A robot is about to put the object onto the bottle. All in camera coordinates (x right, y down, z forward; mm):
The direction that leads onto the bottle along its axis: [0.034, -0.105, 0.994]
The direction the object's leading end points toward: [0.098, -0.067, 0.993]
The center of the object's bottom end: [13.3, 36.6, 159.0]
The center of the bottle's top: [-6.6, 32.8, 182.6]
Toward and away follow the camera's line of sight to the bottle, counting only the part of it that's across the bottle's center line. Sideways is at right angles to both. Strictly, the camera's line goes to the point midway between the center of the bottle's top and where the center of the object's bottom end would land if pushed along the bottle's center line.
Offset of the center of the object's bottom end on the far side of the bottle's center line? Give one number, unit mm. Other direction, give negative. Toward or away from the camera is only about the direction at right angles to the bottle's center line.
0

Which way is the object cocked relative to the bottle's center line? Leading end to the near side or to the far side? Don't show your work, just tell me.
Far side

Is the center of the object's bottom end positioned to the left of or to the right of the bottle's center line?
Right

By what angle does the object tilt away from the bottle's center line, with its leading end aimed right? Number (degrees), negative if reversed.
4
